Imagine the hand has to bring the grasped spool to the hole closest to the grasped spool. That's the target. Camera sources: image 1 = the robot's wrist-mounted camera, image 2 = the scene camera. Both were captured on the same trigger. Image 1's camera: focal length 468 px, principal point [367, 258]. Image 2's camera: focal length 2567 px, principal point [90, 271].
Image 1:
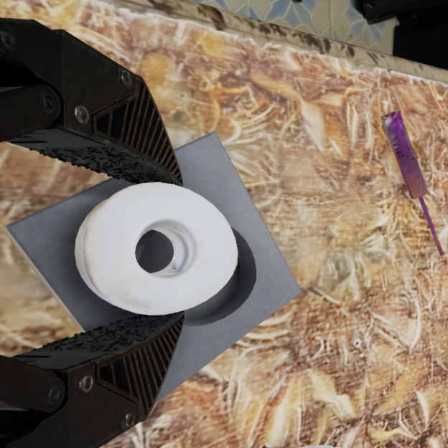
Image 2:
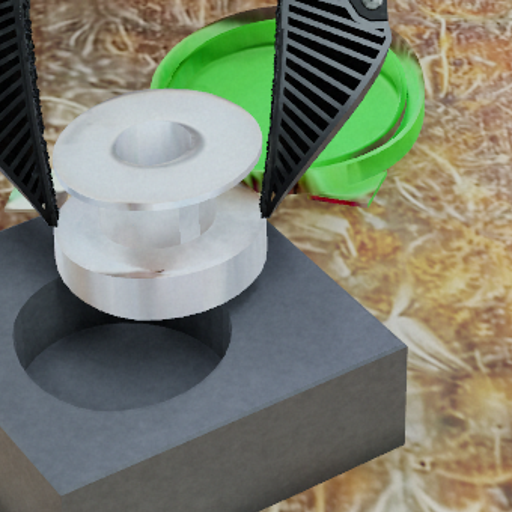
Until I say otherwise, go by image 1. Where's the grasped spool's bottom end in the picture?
[150, 252]

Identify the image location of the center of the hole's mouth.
[201, 272]

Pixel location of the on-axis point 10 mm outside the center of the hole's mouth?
[210, 273]

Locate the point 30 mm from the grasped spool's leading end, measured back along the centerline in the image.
[167, 252]

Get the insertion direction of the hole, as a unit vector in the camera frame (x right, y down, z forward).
[-0.64, -0.01, 0.77]

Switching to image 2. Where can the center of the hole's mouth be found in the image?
[118, 334]

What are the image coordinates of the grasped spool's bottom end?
[157, 255]

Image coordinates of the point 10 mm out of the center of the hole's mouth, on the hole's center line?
[116, 300]

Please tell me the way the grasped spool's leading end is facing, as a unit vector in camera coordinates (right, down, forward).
[0.05, 0.83, 0.55]

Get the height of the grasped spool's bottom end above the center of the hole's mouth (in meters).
0.005 m

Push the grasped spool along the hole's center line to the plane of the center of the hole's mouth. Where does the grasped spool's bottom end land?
[158, 271]

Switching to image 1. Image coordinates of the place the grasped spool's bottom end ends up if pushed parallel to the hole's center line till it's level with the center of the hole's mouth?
[147, 252]

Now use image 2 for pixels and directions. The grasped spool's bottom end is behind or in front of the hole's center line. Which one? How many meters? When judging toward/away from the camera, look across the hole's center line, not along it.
behind, 0.023 m

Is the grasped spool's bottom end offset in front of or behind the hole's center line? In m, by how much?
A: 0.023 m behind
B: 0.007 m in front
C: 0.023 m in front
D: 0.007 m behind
A

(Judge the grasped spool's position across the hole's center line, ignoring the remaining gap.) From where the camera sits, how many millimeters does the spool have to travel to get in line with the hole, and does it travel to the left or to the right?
10 mm, to the left

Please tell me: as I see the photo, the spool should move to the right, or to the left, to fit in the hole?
To the left

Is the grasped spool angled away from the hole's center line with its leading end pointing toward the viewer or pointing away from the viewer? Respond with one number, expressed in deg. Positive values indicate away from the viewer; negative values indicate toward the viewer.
-4

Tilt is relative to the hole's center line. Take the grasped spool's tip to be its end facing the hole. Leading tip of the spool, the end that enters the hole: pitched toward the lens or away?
Toward the lens

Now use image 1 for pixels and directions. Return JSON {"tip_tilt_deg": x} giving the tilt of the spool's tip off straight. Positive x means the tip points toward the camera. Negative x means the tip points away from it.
{"tip_tilt_deg": -4}

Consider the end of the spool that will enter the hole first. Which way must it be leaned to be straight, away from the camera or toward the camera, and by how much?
Toward the camera, 4°

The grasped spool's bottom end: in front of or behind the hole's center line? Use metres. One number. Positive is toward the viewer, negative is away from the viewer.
0.024
